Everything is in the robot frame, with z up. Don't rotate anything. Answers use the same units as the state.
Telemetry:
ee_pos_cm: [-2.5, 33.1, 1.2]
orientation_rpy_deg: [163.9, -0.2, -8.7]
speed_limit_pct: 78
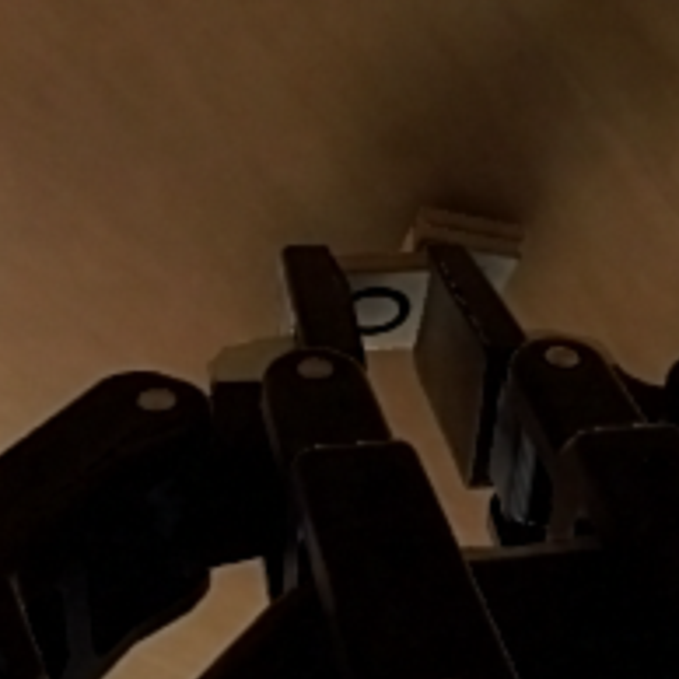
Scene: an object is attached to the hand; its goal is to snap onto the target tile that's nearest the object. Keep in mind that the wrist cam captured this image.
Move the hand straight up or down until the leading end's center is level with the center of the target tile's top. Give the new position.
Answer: [-2.5, 33.1, 0.9]
